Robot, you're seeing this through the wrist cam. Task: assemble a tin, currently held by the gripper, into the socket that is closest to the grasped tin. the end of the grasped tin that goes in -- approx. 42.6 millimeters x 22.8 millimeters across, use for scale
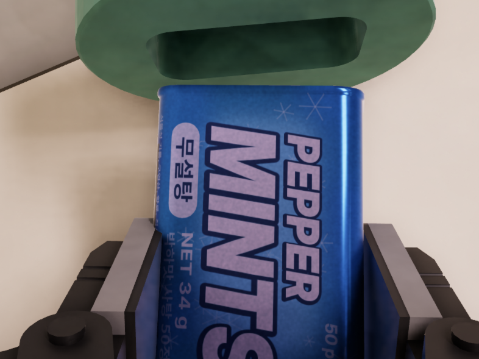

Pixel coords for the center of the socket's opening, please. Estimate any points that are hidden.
(258, 51)
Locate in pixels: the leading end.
(263, 97)
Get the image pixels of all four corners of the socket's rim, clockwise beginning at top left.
(139, 34), (372, 14), (355, 65), (163, 82)
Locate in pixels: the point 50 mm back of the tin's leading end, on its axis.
(254, 342)
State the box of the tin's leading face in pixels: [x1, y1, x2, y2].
[159, 83, 364, 109]
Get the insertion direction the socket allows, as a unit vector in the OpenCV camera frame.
[-0.09, -0.96, 0.28]
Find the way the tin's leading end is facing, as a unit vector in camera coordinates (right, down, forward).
[0.04, -0.99, 0.17]
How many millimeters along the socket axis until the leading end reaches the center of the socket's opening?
11 mm
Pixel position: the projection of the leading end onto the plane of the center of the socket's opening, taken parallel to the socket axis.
(259, 50)
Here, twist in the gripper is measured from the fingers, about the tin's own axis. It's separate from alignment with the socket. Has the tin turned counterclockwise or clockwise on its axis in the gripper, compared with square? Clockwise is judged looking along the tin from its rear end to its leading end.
Counterclockwise
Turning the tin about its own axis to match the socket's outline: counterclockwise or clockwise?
Clockwise
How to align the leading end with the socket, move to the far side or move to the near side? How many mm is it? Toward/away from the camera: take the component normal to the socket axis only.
0 mm
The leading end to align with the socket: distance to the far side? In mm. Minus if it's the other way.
0
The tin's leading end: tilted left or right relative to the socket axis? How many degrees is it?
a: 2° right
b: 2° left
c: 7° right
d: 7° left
c
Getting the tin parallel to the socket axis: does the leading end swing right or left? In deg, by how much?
Left, 7°
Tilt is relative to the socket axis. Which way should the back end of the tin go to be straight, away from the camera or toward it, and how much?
Toward the camera, 6 degrees.
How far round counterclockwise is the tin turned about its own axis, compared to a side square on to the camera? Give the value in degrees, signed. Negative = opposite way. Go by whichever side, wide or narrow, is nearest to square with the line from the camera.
8
